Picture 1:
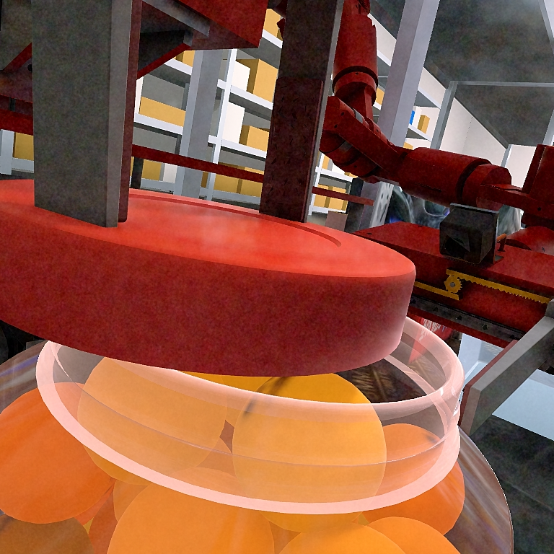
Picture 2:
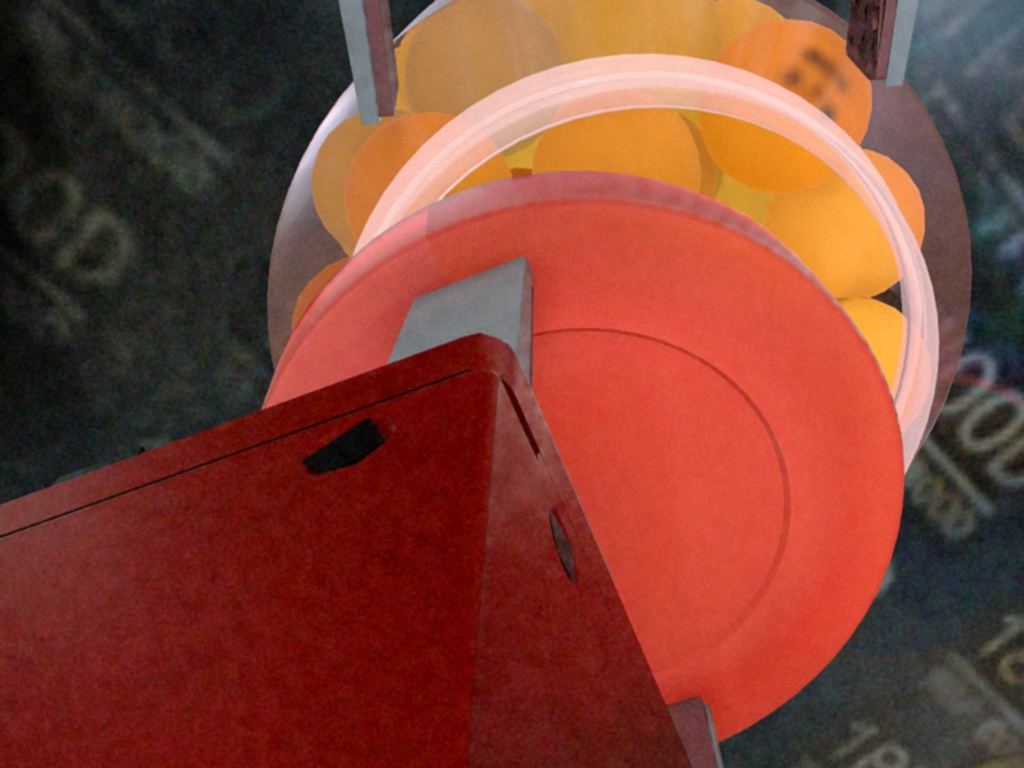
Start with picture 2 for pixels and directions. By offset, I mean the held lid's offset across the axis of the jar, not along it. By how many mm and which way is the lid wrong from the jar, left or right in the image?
19.1 mm left

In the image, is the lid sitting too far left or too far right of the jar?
Left

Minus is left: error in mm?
-19.1 mm

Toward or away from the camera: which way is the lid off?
Away from the camera

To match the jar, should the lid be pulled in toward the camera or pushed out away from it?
Pulled in
